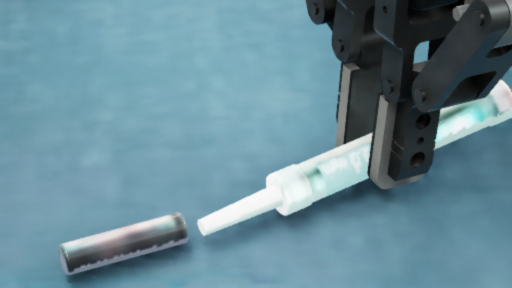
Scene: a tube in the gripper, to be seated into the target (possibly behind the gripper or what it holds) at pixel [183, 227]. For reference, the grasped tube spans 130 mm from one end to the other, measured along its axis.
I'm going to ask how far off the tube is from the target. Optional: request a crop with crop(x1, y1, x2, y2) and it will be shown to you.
crop(160, 178, 270, 288)
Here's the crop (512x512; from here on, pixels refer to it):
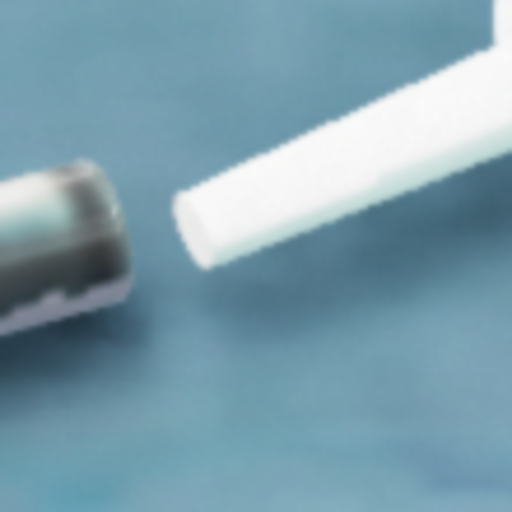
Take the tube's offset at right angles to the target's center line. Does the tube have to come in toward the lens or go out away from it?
out
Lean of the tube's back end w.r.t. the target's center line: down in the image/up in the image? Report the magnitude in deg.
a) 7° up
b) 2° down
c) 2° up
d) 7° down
a
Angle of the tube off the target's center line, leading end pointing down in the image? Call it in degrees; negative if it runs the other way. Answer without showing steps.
7
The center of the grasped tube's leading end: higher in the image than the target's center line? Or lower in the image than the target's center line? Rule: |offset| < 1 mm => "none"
lower
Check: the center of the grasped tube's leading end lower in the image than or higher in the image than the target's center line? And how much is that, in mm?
lower, 1.9 mm
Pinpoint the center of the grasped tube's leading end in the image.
[193, 231]
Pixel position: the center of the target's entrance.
[108, 229]
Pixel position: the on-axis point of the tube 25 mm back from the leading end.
[479, 108]
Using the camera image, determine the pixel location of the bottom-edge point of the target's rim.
[125, 288]
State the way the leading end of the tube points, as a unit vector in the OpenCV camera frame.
[-0.86, 0.36, -0.36]
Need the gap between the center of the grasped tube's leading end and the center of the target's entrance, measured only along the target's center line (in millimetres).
5.5 mm
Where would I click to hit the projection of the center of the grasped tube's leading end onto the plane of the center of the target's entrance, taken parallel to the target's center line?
[125, 250]
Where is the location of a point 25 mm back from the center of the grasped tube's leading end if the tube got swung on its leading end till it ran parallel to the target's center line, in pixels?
[497, 148]
